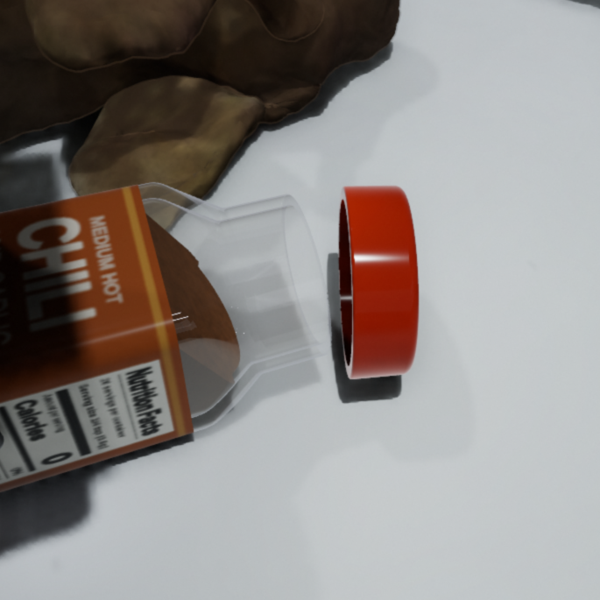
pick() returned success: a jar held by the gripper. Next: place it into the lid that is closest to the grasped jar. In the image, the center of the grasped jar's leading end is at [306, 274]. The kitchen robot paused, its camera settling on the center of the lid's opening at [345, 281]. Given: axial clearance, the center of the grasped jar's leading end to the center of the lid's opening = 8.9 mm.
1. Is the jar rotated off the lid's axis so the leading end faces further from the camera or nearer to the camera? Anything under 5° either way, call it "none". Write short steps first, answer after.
If it were straight, the jar would be seen about 89° from end-on
It's seen about 80° from end-on
Its back end leans 89 - 80 = 9° nearer to the camera, so its leading end points further from the camera
Final answer: Further

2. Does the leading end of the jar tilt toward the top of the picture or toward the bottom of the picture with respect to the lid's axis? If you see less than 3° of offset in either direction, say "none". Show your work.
Leading end at [306, 274]
50 mm back along its center line: [72, 333]
If it were straight, that would be at [73, 285]
The difference has a component of 47.1 px toward the bottom of the picture
At about 4.73 px/mm, that's 47.1 / 4.73 = 10.0 mm
Its back end leans asin(10.0 / 50) = 12° that way, so its leading end points toward the top of the picture
Final answer: Up
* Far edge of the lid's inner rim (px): [341, 281]
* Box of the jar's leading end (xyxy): [282, 193, 332, 354]
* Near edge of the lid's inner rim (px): [351, 282]
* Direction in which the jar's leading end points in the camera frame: [0.91, -0.22, 0.35]
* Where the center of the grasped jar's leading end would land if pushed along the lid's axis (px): [345, 272]
